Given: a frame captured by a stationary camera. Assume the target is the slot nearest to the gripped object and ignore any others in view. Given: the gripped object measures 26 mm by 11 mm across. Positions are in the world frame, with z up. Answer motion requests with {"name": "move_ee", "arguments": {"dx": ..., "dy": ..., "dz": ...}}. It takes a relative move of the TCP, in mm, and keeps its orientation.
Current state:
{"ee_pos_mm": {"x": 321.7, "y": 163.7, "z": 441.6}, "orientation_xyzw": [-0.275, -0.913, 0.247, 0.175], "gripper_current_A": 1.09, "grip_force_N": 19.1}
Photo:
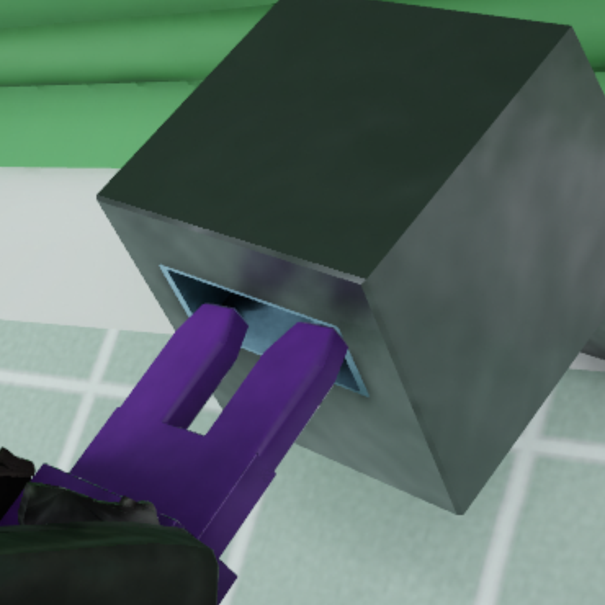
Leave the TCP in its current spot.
{"name": "move_ee", "arguments": {"dx": 0.0, "dy": 0.0, "dz": 0.0}}
